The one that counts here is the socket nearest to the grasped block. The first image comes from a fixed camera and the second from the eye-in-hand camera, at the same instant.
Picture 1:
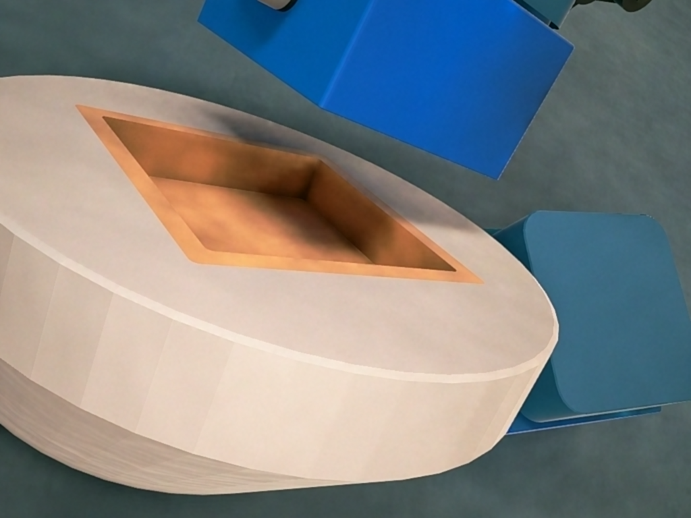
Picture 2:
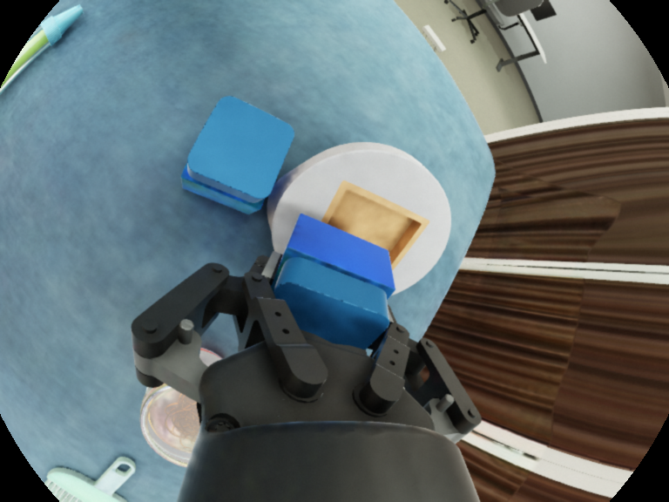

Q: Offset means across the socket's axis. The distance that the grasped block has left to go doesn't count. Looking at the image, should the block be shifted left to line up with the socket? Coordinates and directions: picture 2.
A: No
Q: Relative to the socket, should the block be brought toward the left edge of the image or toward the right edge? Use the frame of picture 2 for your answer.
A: It should be brought toward the right edge.
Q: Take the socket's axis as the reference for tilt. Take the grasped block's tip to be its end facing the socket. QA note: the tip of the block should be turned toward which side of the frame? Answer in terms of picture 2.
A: Left
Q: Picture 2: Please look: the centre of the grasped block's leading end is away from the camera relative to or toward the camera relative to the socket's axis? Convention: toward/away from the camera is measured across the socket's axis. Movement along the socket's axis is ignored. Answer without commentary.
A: Away
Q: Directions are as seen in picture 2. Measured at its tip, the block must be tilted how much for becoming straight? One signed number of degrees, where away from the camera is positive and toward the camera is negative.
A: -4°
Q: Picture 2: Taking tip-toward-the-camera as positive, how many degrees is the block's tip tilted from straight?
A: -4 degrees
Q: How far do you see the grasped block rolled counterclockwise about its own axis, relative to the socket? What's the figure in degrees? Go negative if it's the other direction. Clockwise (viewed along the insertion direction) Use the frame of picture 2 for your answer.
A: +1
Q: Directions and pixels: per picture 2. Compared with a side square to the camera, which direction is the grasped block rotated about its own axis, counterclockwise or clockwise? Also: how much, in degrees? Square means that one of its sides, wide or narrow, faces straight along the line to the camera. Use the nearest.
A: Clockwise, 17 degrees
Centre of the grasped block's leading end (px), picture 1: [347, 100]
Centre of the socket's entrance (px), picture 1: [277, 192]
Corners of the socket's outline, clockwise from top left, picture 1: [100, 115], [319, 158], [458, 272], [207, 250]
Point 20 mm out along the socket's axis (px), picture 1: [307, 110]
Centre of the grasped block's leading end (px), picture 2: [326, 267]
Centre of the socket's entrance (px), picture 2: [364, 241]
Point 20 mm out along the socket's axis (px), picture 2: [368, 258]
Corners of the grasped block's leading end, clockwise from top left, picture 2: [300, 212], [389, 250], [347, 308], [272, 281]
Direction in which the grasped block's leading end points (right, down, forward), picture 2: [0.06, -0.57, 0.82]
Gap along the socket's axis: 0.0207 m
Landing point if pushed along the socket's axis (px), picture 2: [326, 249]
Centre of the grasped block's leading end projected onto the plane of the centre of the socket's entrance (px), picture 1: [319, 174]
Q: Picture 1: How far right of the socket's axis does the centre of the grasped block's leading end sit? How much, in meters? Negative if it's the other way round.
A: +0.0079
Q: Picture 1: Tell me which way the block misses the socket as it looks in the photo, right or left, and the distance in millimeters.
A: Right, 7.9 millimeters
